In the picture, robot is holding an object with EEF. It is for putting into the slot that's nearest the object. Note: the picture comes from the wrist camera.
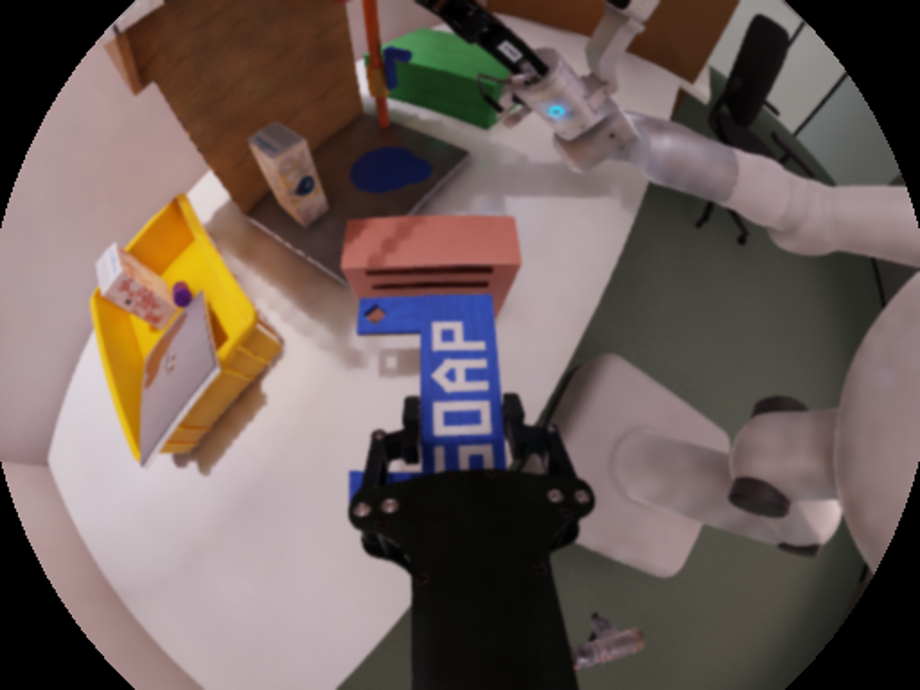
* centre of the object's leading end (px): (425, 298)
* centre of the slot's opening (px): (429, 270)
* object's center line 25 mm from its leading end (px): (425, 334)
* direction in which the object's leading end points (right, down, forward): [-0.04, -0.92, 0.39]
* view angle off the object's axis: 59°
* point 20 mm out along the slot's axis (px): (429, 298)
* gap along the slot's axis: 20 mm
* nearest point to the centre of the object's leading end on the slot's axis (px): (429, 298)
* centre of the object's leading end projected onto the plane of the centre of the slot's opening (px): (425, 270)
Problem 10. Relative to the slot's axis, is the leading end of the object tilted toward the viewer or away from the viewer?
away
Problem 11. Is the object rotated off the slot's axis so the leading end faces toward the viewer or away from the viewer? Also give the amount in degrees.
7° away
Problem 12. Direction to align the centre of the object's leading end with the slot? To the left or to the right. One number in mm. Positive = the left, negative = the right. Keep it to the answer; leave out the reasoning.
-3
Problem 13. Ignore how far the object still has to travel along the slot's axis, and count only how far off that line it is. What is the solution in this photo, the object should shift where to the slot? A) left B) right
B
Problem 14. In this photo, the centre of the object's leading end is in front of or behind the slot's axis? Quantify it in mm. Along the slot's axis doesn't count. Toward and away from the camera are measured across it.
Unclear from this view: somewhere between 5 mm in front and 5 mm behind. I'd look again from closer, or from another side.
